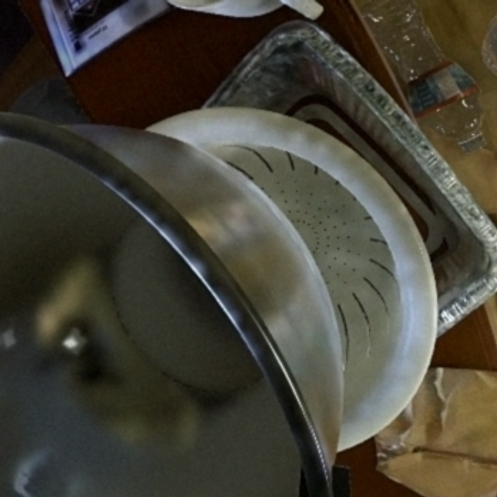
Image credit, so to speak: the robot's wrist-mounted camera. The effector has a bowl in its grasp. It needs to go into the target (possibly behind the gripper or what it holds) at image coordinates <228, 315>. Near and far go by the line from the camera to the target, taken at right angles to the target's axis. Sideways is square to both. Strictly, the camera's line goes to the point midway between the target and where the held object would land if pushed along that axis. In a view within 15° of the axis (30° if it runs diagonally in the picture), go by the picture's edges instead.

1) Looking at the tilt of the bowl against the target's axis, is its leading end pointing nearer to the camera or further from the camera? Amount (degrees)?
further, 0.7°
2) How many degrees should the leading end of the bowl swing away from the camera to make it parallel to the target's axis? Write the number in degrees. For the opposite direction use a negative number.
-0.7
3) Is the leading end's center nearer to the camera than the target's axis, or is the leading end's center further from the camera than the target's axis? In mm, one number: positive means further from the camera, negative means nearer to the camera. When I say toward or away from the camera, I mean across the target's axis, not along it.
-6.2
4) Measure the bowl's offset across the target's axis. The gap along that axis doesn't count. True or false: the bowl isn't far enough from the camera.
True
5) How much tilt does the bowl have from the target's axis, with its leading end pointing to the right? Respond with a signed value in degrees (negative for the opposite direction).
4.0
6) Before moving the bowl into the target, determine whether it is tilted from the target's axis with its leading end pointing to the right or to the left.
right
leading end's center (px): (192, 302)
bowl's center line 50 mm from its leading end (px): (144, 341)
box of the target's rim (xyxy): [79, 123, 421, 453]
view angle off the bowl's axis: 40.3°
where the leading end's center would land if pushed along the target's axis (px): (209, 287)
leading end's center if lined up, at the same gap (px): (213, 332)
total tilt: 4.1°
